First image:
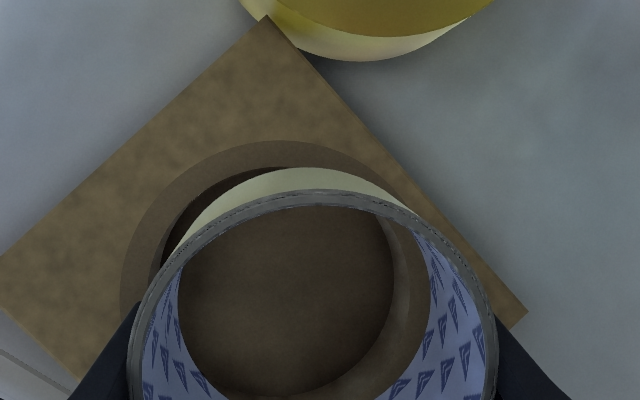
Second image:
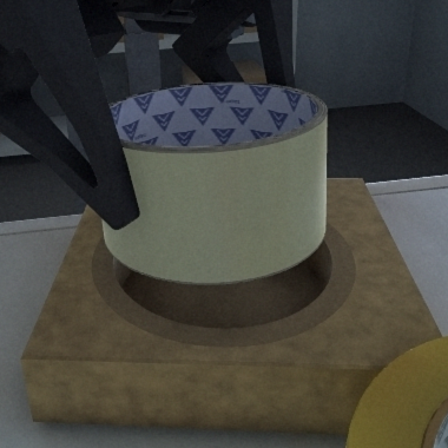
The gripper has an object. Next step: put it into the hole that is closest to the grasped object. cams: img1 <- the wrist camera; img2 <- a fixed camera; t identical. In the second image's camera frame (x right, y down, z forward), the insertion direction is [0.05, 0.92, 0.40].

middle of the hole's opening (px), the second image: [220, 252]
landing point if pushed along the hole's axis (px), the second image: [213, 262]
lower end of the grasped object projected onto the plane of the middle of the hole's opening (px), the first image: [301, 290]
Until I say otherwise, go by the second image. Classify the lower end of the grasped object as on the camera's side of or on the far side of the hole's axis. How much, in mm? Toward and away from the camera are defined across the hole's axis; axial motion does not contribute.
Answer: 7 mm to the camera's side
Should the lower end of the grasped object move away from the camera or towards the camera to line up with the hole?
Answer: away
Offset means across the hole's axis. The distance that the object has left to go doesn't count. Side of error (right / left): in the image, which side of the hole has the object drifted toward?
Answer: Left
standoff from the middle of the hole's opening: 18 mm
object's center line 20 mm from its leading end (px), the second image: [209, 175]
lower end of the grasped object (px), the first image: [306, 304]
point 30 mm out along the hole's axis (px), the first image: [286, 325]
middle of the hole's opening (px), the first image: [281, 298]
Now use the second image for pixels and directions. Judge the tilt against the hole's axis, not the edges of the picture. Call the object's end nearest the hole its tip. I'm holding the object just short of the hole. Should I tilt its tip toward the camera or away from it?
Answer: Away from the camera.
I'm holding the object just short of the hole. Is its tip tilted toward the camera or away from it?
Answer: Toward the camera.
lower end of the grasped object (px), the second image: [212, 223]
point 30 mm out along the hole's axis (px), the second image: [219, 186]
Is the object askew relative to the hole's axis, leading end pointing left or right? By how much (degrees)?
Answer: 2° right
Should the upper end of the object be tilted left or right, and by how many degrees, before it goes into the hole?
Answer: Right, 2 degrees
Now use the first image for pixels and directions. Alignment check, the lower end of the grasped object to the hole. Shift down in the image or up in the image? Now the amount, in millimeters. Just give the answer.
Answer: 2 mm down
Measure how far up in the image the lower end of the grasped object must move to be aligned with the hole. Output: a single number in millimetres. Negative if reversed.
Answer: -2
